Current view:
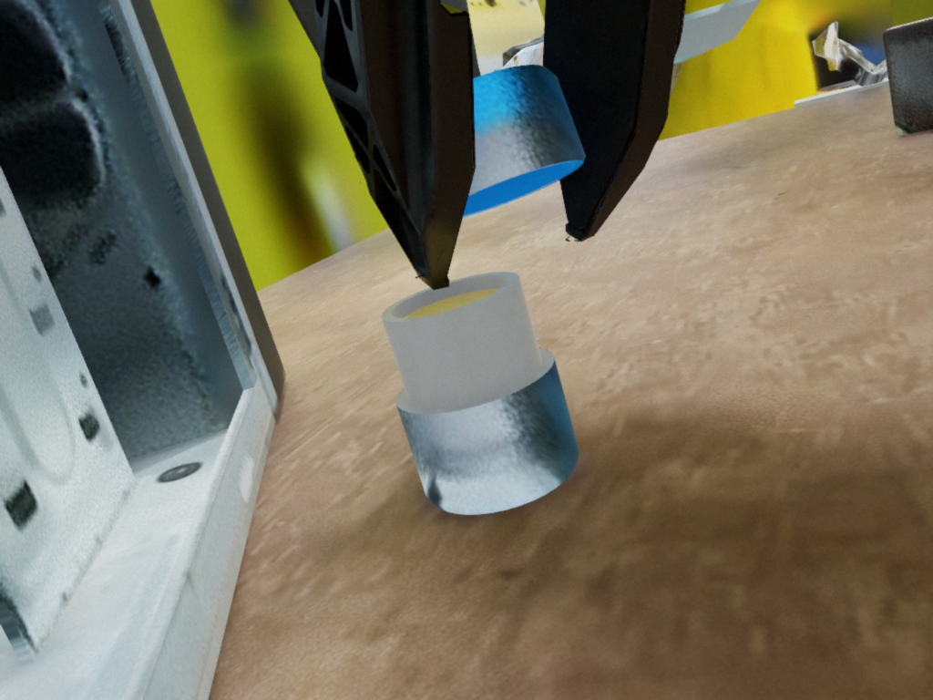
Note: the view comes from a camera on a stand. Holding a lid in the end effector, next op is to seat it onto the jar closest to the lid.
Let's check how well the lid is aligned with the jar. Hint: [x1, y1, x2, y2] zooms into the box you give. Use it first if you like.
[320, 10, 730, 420]
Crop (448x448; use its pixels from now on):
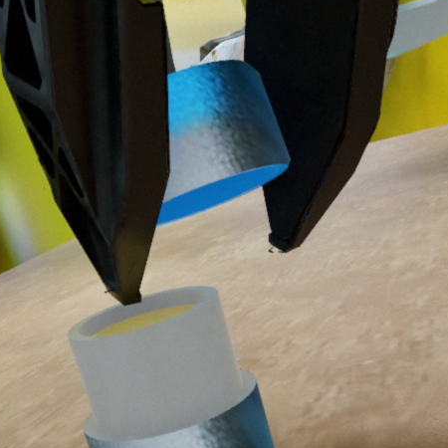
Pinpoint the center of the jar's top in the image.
[142, 312]
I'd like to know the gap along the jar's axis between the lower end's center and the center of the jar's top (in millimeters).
14.3 mm
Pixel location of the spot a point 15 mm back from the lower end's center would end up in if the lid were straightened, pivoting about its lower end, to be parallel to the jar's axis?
[180, 115]
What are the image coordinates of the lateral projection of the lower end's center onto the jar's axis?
[118, 231]
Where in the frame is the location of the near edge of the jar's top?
[143, 330]
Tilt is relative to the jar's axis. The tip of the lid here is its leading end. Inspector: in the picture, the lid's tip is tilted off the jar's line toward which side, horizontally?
Right
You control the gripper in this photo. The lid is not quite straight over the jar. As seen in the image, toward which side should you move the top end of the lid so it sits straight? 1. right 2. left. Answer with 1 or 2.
1
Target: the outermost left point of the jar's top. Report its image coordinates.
[66, 333]
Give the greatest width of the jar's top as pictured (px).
156 px
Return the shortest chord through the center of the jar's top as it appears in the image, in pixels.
33 px
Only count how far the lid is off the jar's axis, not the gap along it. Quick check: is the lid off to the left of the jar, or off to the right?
It's off to the right.
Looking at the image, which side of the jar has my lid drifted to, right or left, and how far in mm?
Right, 15.6 mm
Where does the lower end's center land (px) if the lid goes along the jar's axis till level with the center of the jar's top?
[224, 276]
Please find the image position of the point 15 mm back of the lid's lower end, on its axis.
[174, 119]
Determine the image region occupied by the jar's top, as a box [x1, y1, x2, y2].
[67, 286, 217, 340]
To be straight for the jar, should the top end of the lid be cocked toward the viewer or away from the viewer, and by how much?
Toward the viewer, 15°
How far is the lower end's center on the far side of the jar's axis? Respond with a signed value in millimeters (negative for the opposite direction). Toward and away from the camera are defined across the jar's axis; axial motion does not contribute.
+10.2
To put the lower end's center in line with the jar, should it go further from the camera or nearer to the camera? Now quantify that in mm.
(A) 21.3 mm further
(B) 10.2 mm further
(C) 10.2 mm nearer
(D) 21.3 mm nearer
C
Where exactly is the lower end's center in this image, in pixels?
[203, 199]
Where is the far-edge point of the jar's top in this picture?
[141, 296]
